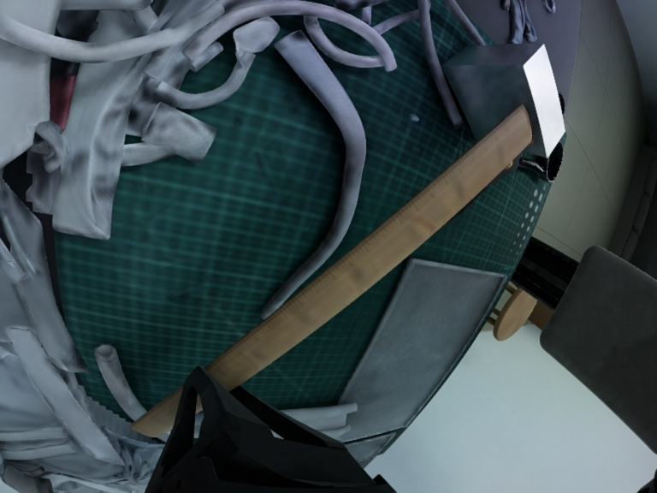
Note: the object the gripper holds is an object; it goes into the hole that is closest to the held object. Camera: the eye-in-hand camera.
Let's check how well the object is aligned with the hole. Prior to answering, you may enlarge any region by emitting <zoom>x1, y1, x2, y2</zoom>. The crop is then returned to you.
<zoom>370, 40, 590, 260</zoom>
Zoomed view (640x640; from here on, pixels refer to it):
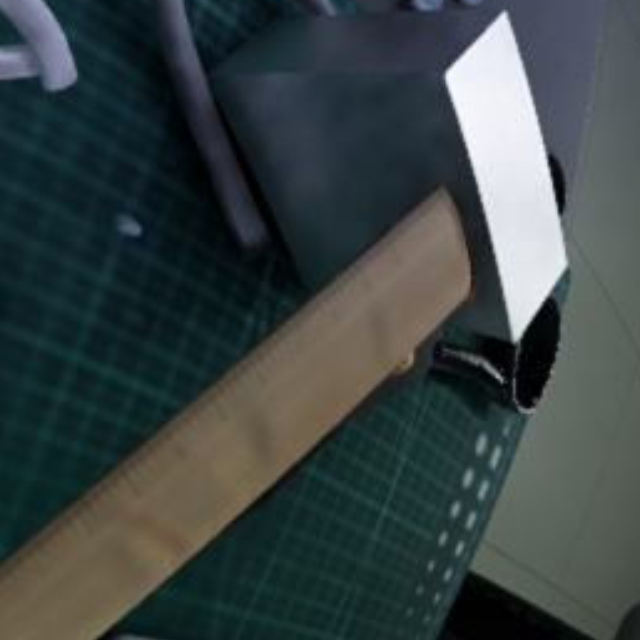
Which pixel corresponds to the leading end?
(459, 242)
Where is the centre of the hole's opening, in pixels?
(461, 245)
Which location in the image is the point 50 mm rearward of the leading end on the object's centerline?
(314, 378)
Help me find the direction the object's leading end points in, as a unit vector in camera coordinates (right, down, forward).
[0.77, -0.64, -0.08]
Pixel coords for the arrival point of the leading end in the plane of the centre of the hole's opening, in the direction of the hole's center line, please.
(479, 216)
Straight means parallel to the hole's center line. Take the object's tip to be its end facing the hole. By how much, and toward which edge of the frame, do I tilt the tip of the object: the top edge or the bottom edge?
5.2° toward the top edge
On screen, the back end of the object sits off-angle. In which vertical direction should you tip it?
Down
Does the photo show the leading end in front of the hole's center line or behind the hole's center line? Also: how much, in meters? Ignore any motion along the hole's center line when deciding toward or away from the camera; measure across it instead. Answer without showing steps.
In front, 0.011 m
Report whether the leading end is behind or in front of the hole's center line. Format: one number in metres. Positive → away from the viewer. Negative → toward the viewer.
-0.011
